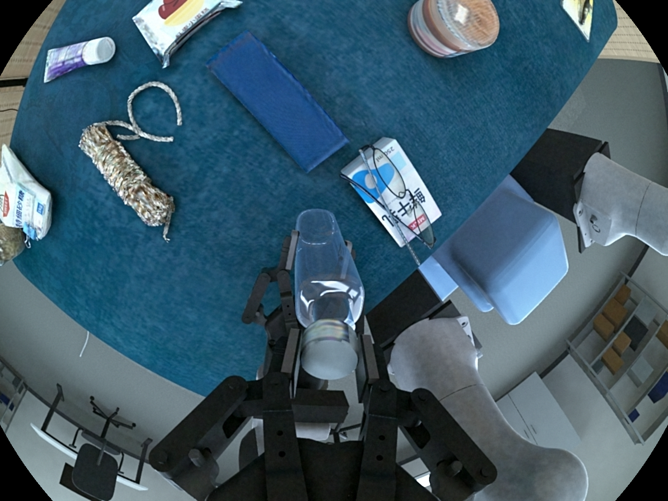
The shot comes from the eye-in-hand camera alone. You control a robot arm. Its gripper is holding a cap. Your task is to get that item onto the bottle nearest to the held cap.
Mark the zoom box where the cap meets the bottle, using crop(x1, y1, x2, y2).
crop(290, 300, 390, 400)
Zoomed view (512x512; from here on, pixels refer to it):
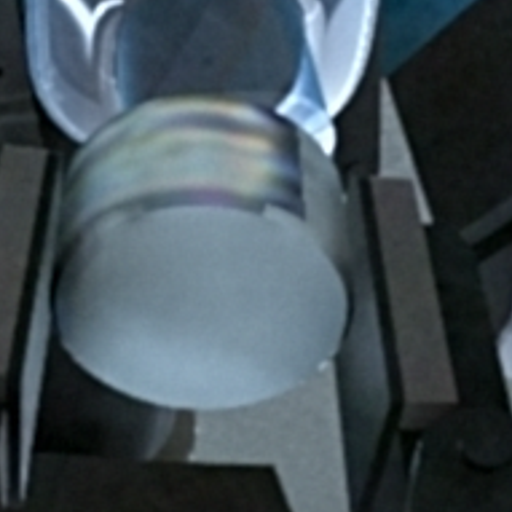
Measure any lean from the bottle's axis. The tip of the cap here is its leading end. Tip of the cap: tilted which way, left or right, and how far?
5.8° to the right
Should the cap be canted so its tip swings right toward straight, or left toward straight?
Left
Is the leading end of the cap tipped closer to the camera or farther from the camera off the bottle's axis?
farther
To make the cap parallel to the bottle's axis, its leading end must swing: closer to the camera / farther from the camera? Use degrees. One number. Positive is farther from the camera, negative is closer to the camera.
-6.9
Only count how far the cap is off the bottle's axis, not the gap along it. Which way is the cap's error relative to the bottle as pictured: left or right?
Left
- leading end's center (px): (202,208)
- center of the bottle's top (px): (231,170)
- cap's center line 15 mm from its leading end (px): (202,296)
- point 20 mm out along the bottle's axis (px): (254,296)
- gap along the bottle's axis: 5.6 mm
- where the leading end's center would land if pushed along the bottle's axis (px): (197,174)
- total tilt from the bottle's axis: 9.0°
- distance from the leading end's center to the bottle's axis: 4.2 mm
